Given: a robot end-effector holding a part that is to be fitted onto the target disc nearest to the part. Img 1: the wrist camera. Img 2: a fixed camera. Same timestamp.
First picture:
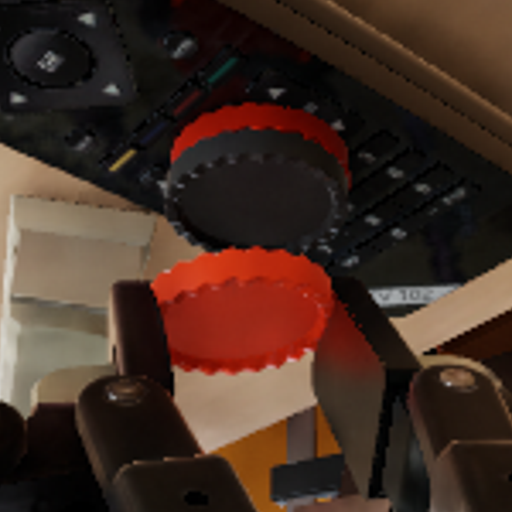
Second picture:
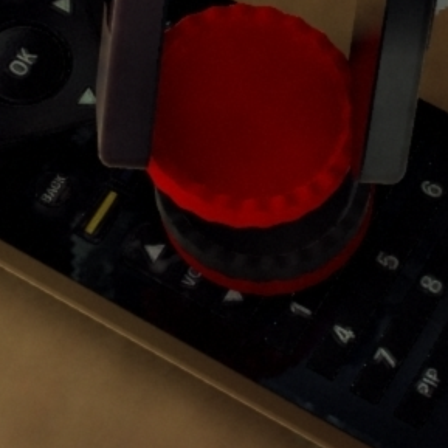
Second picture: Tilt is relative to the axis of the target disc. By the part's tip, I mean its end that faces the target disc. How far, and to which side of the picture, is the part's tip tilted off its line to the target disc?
7° to the left
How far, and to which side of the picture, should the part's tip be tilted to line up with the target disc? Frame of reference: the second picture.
7° to the right
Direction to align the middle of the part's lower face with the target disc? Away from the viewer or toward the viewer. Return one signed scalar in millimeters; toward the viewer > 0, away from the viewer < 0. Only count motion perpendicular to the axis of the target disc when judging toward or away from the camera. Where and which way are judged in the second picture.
-1
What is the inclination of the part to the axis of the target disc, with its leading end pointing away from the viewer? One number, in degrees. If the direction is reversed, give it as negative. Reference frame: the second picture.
-1
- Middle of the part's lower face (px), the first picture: [235, 299]
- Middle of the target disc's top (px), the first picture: [256, 212]
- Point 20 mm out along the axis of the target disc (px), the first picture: [254, 311]
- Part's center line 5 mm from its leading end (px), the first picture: [238, 325]
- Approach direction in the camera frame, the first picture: [0.11, -0.82, 0.57]
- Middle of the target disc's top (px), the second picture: [263, 166]
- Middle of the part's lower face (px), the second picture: [243, 124]
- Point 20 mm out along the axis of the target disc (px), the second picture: [265, 110]
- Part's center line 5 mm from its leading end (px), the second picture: [248, 109]
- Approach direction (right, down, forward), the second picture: [0.02, 0.37, 0.93]
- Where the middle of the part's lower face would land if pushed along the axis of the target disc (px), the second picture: [242, 172]
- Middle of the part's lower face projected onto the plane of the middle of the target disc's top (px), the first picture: [238, 214]
